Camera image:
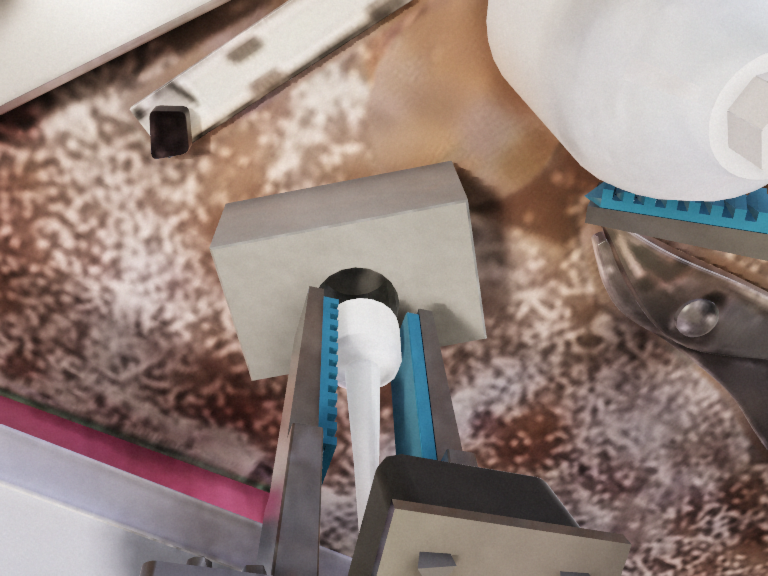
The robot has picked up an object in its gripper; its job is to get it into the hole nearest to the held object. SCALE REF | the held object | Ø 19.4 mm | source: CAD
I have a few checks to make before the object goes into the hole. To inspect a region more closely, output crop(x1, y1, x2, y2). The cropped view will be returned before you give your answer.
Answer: crop(230, 180, 590, 540)
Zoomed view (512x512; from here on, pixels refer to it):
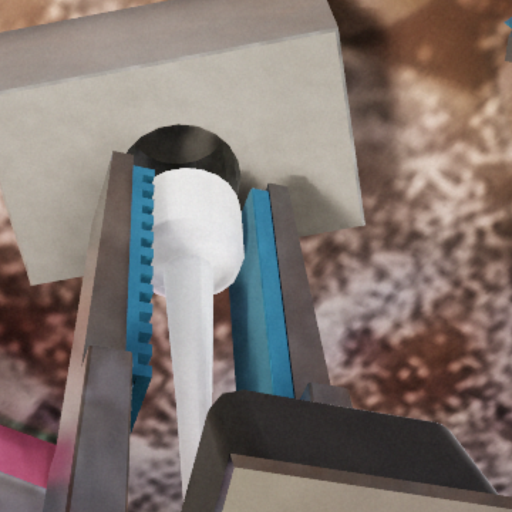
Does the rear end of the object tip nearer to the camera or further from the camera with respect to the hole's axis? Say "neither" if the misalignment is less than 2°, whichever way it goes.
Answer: further
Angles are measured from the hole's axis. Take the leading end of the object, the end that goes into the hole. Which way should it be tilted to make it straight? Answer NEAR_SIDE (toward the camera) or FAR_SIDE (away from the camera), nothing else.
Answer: FAR_SIDE
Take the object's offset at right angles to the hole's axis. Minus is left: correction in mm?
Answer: -0.8 mm
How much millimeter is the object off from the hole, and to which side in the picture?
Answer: 0.8 mm to the right
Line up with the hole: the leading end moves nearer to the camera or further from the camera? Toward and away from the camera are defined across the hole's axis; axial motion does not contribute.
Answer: nearer
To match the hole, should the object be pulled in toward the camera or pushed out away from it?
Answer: Pulled in
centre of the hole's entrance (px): (180, 179)
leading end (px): (185, 209)
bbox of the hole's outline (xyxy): [119, 124, 240, 230]
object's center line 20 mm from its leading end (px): (189, 289)
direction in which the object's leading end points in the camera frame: [-0.05, -0.61, 0.79]
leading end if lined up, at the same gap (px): (180, 200)
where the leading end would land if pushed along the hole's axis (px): (184, 188)
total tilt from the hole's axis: 10°
